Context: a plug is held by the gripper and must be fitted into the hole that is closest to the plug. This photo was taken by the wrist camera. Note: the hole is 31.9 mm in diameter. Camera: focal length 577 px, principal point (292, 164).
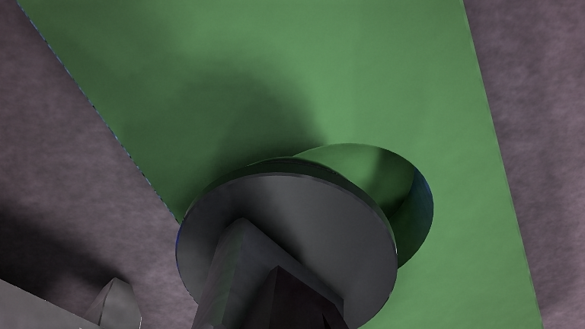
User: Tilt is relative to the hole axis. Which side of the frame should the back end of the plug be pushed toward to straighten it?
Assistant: Right
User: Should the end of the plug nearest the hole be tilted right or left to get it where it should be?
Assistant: left
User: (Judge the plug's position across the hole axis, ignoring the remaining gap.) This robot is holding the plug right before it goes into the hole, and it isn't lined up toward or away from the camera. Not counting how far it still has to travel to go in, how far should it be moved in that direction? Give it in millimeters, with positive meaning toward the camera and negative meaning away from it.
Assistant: -7.3 mm
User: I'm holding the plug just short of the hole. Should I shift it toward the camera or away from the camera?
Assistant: I should shift it away from the camera.
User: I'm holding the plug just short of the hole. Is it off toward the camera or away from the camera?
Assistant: It's off toward the camera.
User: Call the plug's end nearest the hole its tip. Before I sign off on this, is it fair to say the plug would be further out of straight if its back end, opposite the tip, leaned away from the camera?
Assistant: No
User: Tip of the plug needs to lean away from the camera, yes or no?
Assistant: No
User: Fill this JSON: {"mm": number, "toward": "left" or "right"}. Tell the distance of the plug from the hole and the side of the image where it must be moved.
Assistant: {"mm": 6.9, "toward": "right"}
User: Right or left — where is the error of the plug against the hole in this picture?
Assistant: Left
